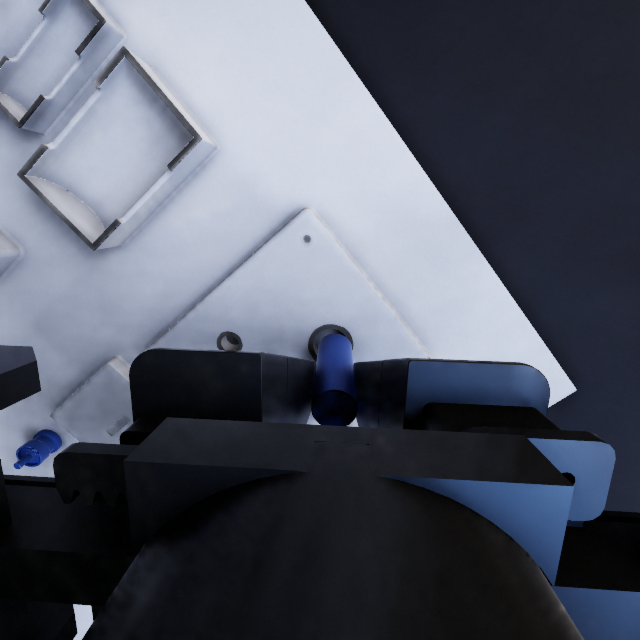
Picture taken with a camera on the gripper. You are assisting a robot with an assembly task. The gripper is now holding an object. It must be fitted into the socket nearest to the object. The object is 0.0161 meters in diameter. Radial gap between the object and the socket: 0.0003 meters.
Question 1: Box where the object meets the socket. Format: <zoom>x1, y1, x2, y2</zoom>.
<zoom>260, 300, 380, 420</zoom>
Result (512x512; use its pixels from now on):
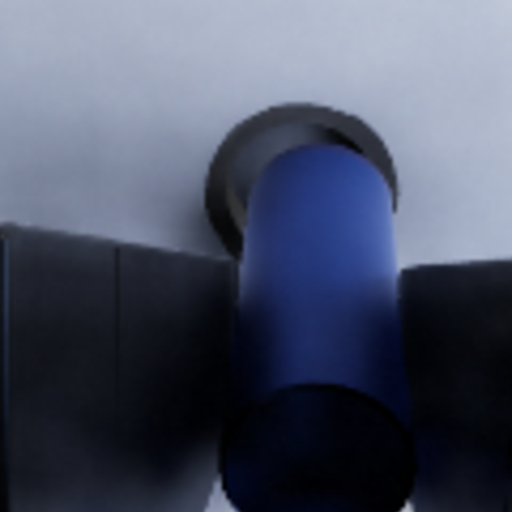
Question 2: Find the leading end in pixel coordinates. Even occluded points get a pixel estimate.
(320,207)
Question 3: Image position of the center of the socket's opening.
(301,193)
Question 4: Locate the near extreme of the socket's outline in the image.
(300,121)
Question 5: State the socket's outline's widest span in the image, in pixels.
151 px
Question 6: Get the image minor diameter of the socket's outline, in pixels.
139 px
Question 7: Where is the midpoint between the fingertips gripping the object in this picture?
(331,305)
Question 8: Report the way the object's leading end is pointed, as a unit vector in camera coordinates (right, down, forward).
[0.04, -0.35, 0.93]
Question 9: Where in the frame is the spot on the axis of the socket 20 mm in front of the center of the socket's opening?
(301,268)
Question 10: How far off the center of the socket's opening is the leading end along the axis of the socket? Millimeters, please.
2.6 mm
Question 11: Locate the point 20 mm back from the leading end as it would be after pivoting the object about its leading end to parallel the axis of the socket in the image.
(322,285)
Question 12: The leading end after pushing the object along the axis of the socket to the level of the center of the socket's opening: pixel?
(319,198)
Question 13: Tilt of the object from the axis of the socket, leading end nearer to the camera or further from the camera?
nearer
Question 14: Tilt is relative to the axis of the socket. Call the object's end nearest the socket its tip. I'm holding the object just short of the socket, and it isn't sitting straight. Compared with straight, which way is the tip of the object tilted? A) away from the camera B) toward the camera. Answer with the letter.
B
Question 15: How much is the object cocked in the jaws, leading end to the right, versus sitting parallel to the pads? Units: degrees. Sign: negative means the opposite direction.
-1
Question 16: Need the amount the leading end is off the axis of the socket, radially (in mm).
2.1 mm
